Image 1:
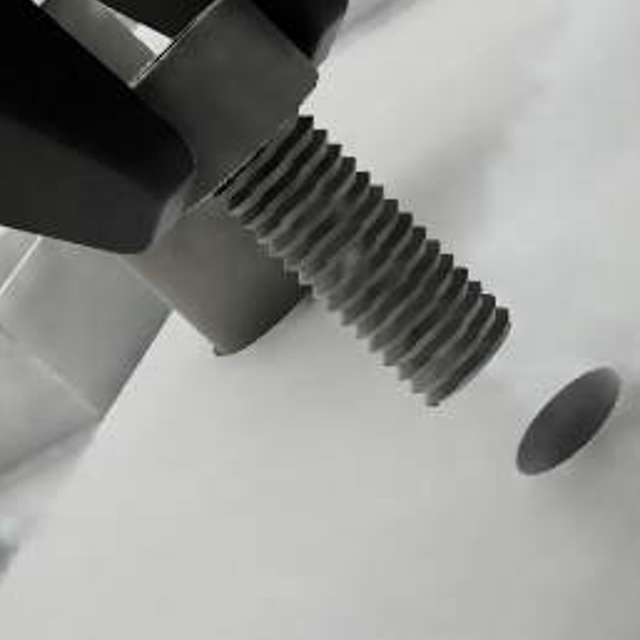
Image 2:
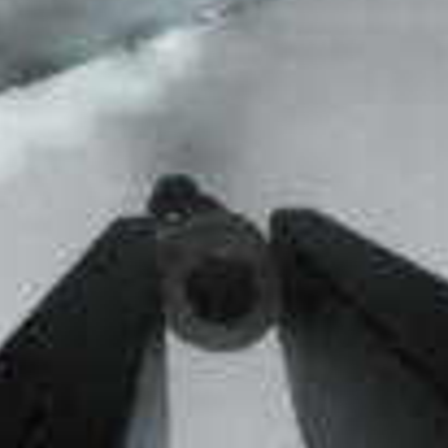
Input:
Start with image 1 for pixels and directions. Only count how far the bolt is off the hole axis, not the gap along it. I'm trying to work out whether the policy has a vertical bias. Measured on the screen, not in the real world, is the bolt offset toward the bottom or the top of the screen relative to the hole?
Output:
Bottom

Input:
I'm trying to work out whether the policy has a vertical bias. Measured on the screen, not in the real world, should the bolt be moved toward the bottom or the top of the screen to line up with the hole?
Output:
Top

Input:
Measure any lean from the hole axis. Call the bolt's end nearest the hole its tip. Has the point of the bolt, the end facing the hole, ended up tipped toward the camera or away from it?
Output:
Toward the camera

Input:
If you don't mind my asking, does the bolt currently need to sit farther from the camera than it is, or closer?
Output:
closer
